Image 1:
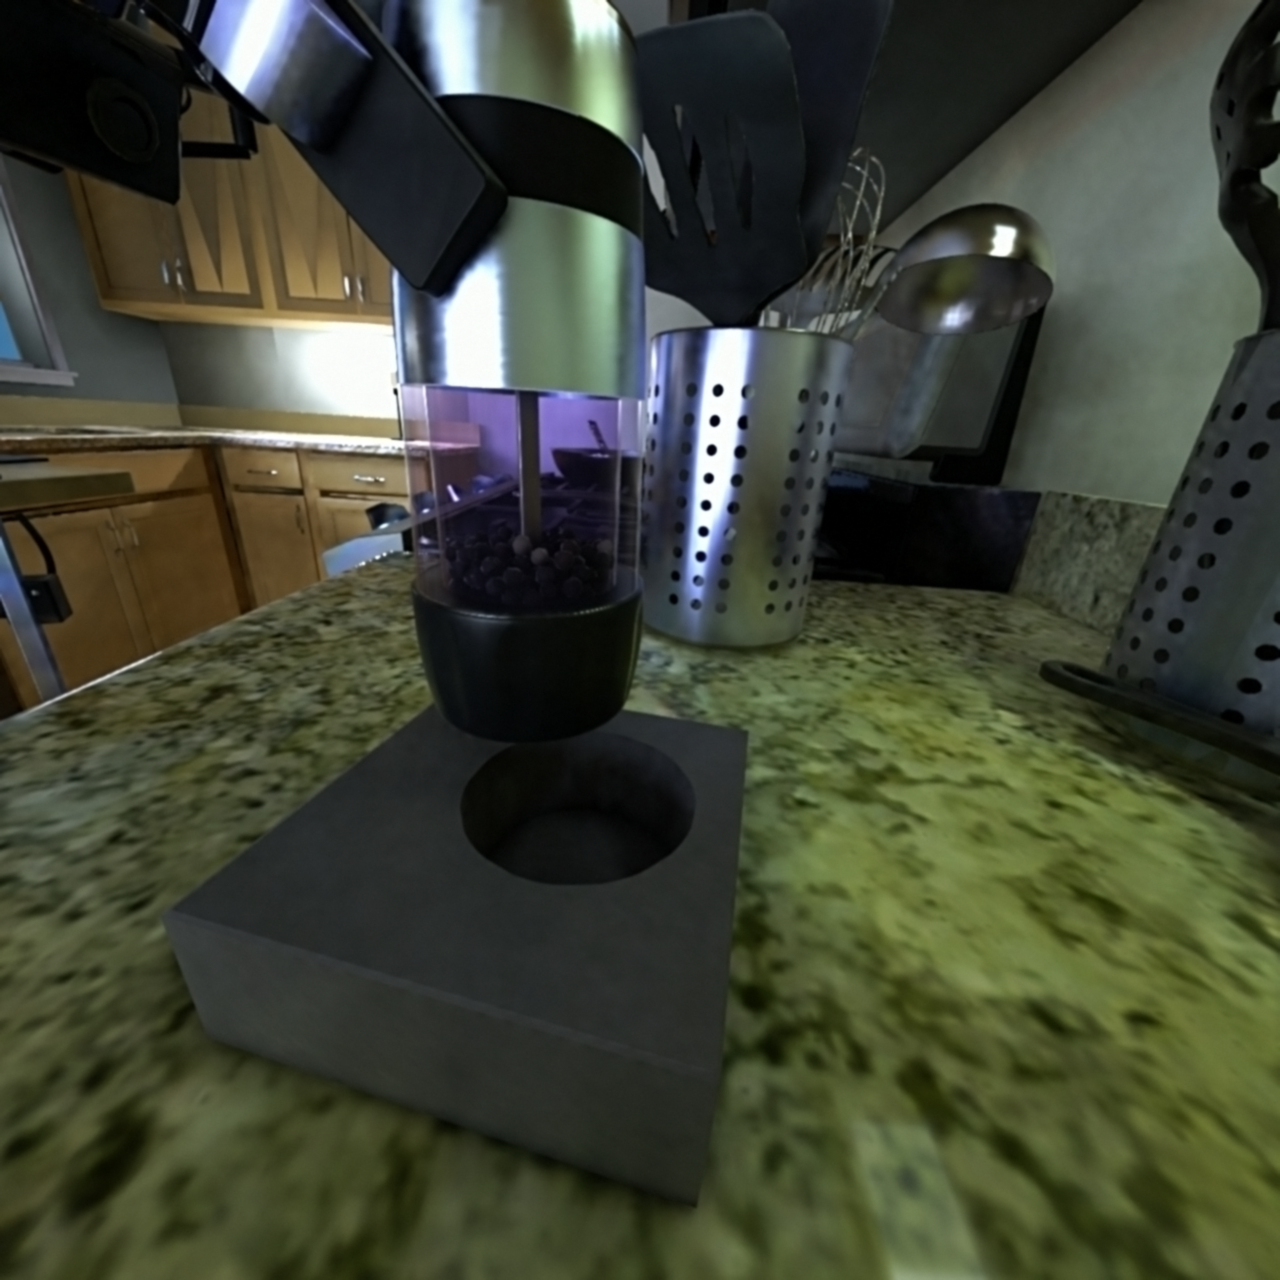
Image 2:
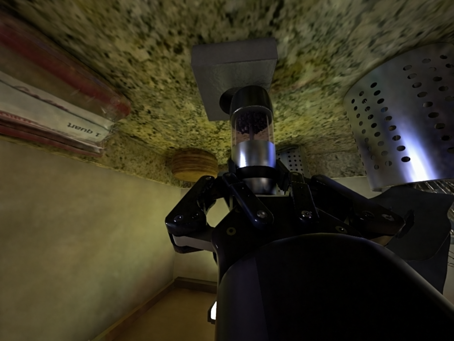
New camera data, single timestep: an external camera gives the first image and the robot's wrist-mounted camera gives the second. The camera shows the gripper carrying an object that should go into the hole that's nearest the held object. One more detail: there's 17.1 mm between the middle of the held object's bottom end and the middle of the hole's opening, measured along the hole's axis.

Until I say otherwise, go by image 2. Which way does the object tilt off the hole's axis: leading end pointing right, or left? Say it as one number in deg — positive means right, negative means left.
1.0
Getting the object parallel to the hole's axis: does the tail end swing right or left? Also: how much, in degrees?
1.0 degrees right
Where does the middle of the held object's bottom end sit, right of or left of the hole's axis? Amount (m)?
0.0193 m right
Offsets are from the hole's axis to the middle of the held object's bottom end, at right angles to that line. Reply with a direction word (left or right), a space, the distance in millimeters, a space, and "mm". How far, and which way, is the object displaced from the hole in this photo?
right 19.3 mm
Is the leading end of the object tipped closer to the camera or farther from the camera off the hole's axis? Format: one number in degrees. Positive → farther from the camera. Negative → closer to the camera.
0.2
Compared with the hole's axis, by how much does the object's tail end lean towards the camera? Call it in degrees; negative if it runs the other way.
0.2
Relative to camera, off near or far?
Near
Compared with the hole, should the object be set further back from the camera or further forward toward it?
Further back
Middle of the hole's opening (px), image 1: (581, 792)
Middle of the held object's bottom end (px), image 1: (535, 694)
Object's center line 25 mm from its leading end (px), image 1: (533, 615)
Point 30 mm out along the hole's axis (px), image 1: (583, 693)
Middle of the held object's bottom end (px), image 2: (249, 100)
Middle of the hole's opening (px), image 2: (237, 103)
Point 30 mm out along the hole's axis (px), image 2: (238, 118)
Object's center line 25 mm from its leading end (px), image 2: (250, 115)
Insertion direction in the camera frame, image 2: [-0.01, -0.96, 0.29]
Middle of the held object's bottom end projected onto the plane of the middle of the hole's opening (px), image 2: (249, 91)
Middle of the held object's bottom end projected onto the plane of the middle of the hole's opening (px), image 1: (536, 743)
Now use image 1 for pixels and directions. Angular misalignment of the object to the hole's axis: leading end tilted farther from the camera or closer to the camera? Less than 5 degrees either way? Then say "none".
none
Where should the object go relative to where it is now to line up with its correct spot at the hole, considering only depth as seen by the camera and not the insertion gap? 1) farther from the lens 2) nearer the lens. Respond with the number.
2
